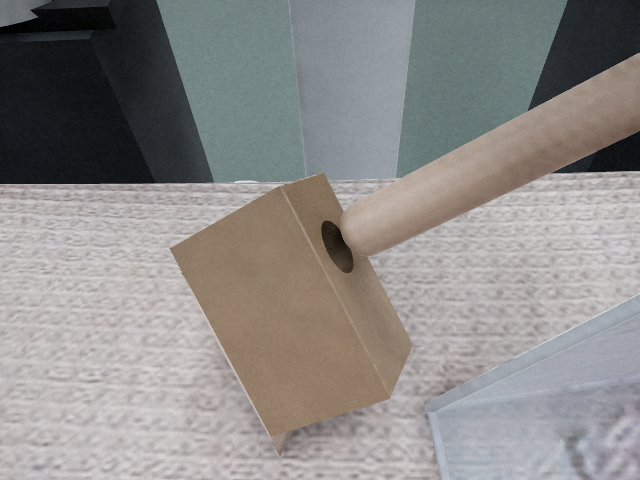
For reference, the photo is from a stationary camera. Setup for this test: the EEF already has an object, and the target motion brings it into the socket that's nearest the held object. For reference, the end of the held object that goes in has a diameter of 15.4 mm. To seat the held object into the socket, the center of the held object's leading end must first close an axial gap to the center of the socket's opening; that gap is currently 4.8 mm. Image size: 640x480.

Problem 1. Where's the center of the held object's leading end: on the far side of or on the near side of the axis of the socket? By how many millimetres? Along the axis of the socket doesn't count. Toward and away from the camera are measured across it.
Near side, 2 mm
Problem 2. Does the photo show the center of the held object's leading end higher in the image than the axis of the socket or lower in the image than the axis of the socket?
Higher
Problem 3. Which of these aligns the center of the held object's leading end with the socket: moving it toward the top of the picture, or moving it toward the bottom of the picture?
Down
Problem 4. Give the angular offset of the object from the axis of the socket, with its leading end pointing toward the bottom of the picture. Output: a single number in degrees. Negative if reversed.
1
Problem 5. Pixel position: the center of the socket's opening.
(337, 246)
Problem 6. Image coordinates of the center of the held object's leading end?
(348, 237)
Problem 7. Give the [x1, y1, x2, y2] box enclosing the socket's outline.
[321, 220, 353, 273]
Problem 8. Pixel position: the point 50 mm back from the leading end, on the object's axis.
(524, 149)
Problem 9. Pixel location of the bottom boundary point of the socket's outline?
(350, 272)
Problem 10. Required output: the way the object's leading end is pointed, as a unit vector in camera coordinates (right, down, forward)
[-0.81, 0.41, 0.43]
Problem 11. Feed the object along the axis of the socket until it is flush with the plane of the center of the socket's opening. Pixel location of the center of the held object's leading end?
(333, 244)
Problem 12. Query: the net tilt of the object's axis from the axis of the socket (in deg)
1°
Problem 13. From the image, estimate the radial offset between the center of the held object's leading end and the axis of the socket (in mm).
2 mm
